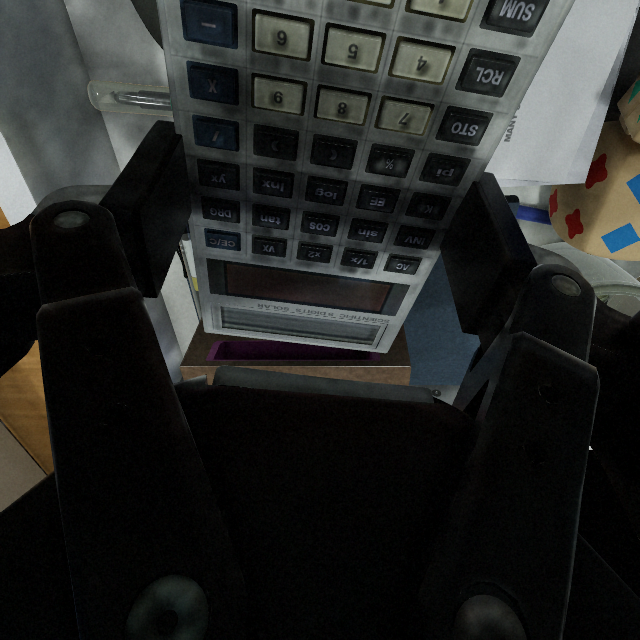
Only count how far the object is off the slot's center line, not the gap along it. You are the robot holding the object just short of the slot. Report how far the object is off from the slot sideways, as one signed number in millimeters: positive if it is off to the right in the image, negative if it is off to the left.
+3.1 mm
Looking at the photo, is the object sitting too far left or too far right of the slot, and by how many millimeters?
Too far right, 3.1 mm
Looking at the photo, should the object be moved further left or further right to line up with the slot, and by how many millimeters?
Further left, 3.1 mm
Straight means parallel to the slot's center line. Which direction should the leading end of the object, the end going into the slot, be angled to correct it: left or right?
right
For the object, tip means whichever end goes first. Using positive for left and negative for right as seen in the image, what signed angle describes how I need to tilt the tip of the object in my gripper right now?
-9°
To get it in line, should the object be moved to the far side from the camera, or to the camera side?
To the far side from the camera, 16.0 mm.
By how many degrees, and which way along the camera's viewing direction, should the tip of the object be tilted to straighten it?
17° toward the camera
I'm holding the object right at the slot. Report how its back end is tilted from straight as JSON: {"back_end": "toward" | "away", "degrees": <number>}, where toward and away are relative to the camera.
{"back_end": "toward", "degrees": 17}
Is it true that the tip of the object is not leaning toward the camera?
Yes
